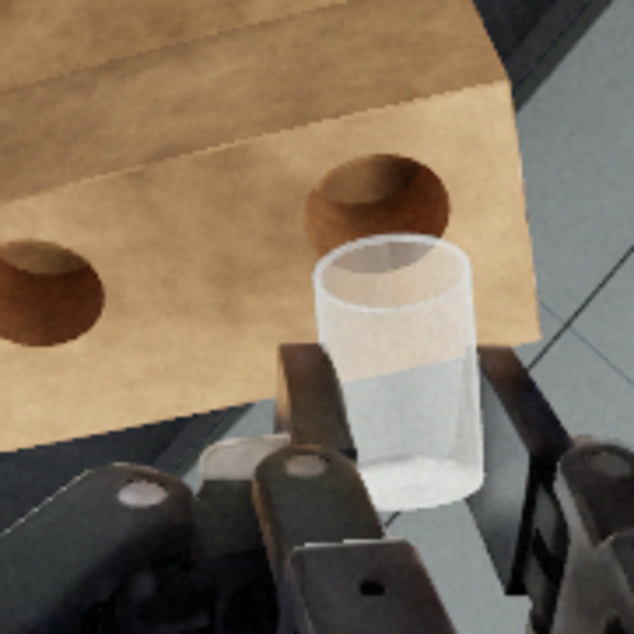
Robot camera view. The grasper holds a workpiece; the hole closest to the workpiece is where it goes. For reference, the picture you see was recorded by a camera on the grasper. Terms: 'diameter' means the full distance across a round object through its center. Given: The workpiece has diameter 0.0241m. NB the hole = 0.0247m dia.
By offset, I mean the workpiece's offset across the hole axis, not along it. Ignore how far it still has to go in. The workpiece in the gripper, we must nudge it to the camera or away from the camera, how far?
Away from the camera, 2.2 mm.
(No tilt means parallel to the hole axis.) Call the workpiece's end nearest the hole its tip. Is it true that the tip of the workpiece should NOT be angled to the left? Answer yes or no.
no
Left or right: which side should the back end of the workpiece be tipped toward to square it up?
Right
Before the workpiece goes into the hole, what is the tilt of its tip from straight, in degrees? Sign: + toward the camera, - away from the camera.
+21.0°
